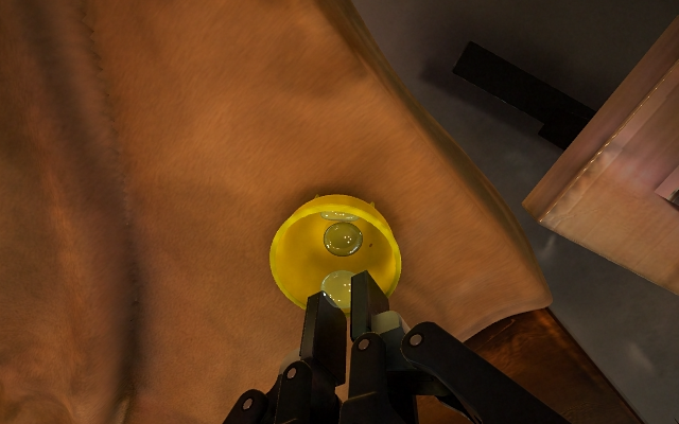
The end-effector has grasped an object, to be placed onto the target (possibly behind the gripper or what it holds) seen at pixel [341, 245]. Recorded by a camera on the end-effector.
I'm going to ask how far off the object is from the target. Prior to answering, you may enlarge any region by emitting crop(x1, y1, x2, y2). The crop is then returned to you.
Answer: crop(280, 220, 390, 330)
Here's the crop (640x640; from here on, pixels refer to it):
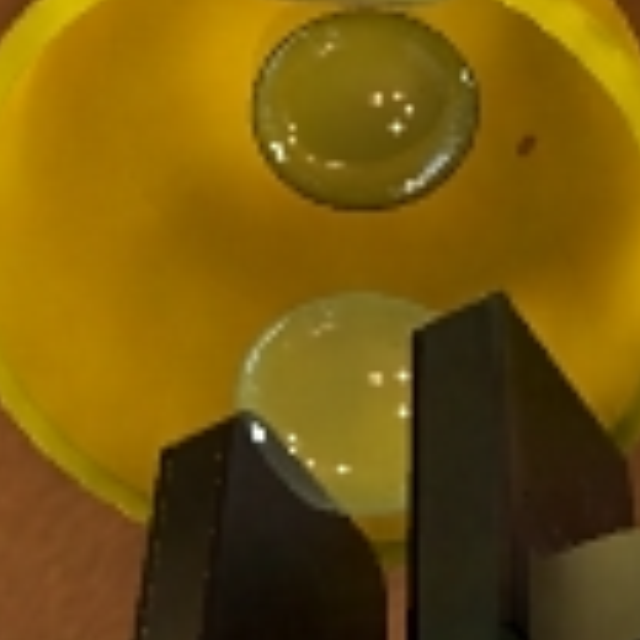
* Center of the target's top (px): [358, 144]
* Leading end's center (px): [366, 383]
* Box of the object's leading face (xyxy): [242, 281, 492, 480]
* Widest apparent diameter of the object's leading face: 250 px
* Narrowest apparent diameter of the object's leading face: 197 px
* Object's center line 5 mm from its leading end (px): [362, 424]
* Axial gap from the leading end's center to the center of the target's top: 21 mm
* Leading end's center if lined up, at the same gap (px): [334, 281]
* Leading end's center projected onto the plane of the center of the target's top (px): [386, 238]

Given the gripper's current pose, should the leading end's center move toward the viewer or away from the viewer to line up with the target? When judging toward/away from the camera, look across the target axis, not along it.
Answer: Toward

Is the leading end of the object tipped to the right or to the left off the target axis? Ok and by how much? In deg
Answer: Left, 1°

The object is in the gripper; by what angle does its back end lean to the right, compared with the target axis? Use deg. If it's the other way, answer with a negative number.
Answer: +1
